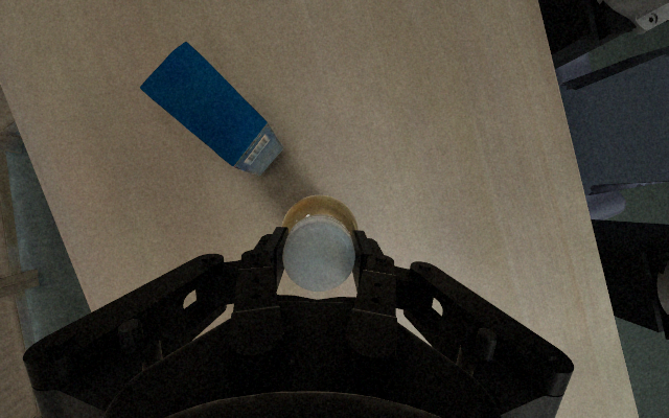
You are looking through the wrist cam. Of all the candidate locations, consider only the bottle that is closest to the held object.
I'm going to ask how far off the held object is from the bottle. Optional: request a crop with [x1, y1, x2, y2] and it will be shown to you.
[240, 180, 370, 310]
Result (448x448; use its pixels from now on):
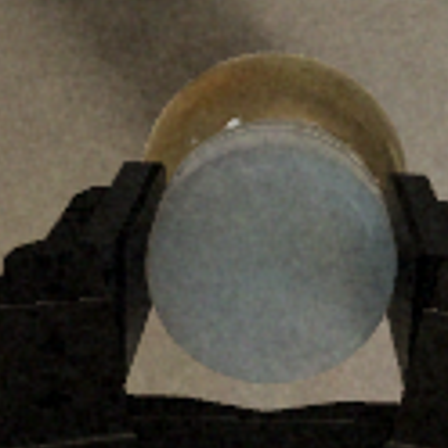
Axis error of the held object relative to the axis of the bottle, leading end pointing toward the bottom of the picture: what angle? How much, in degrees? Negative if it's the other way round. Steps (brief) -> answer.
Leading end at (273, 231)
20 mm back along its center line: (271, 270)
If it were straight, that would be at (281, 255)
The difference has a component of 15.4 px toward the bottom of the picture
At about 6.34 px/mm, that's 15.4 / 6.34 = 2.4 mm
Its tail end leans asin(2.4 / 20) = 7° that way, so its leading end points toward the top of the picture
Answer: -7
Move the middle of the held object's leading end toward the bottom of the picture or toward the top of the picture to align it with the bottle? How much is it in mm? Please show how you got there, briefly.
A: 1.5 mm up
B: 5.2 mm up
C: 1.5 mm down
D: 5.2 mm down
Leading end at (273, 231), bottle at (292, 218)
Gap along the axis ≈ 4.9 mm
Pushed straight on, it lands at (271, 226)
Its miss has a component of 8.3 px toward the bottom of the picture
Scale that way ≈ 5.36 px/mm
Offset = 8.3 / 5.36 = 1.5 mm
Answer: A
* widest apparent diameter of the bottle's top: 193 px
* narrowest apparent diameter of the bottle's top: 187 px
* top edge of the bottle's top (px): (292, 122)
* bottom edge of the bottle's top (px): (292, 312)
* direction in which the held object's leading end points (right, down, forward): [-0.05, -0.16, 0.99]
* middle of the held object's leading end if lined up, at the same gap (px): (294, 222)
